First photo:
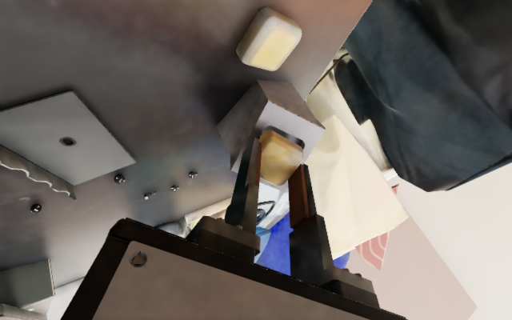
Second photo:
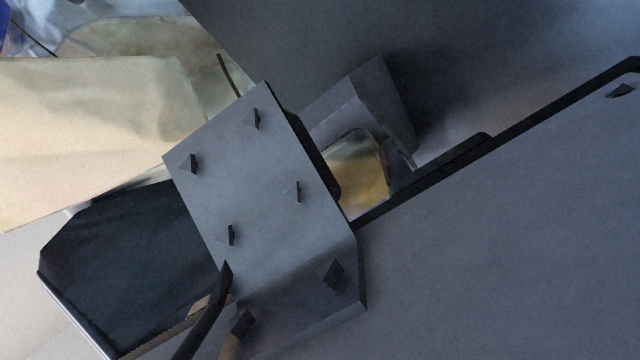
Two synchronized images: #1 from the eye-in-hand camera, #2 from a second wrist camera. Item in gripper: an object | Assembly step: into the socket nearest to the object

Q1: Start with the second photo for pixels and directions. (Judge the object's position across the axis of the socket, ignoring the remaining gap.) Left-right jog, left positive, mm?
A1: 1.1 mm
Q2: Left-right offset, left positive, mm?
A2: -1.1 mm
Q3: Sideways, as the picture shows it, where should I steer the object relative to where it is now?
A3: Further left
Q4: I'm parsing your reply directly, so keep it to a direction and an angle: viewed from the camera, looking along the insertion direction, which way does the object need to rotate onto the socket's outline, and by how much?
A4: counterclockwise 3.6°
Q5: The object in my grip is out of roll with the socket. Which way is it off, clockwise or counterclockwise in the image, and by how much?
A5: Clockwise, by 3.6°.
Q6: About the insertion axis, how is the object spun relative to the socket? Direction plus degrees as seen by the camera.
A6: CW 3.6°
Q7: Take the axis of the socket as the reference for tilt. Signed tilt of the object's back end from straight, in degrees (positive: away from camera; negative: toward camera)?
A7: -3.0°
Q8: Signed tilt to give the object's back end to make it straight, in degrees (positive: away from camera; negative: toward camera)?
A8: +3.0°
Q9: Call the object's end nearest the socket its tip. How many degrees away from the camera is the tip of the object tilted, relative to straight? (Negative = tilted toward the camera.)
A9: 3.0°
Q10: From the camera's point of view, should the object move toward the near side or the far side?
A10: Toward the far side.
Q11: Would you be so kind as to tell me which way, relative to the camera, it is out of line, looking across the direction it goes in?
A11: Toward the camera
